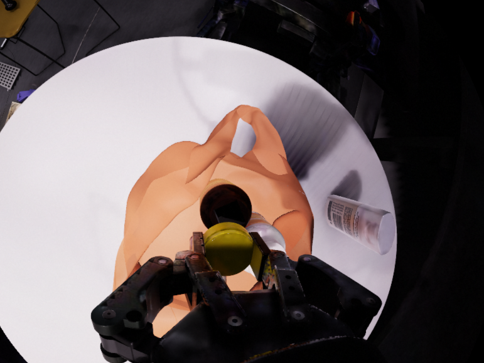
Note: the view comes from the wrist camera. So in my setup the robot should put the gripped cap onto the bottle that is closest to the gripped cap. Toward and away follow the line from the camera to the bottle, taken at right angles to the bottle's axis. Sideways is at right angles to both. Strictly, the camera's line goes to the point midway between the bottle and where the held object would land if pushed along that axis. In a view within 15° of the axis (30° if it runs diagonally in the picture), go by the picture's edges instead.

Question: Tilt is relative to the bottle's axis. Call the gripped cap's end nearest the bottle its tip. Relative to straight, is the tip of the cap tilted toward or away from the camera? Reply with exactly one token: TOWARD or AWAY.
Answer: TOWARD
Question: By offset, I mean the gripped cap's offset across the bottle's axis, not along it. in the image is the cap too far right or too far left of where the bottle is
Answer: too far left
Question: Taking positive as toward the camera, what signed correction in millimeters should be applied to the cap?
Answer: +14.0 mm
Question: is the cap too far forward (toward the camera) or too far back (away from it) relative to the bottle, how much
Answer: too far back, 14.0 mm
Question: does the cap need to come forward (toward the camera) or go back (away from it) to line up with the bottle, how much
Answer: forward, 14.0 mm
